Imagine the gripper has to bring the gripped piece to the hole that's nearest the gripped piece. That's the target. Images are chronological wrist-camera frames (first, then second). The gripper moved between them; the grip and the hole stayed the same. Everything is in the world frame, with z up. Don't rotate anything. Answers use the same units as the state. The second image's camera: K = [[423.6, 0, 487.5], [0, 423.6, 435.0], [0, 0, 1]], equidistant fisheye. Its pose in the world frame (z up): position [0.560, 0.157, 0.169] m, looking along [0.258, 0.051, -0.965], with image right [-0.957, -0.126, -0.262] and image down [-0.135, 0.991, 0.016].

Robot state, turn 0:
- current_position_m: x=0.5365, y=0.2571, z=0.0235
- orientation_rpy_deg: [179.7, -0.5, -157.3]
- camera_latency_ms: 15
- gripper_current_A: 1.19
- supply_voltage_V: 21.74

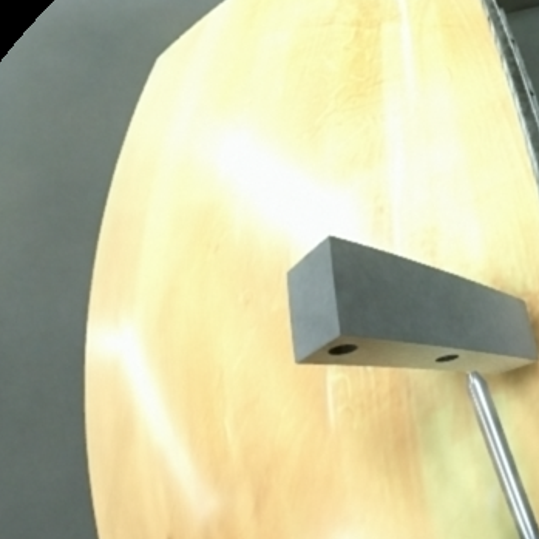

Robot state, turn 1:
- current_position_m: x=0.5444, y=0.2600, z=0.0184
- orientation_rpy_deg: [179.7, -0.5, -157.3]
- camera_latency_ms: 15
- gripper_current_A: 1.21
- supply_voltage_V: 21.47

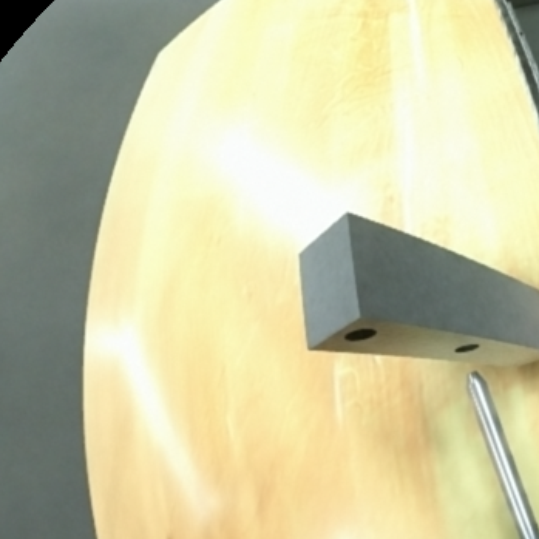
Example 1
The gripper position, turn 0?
x=0.5365, y=0.2571, z=0.0235
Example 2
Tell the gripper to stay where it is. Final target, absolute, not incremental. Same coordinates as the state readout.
x=0.5444, y=0.2600, z=0.0184
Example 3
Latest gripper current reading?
1.21 A
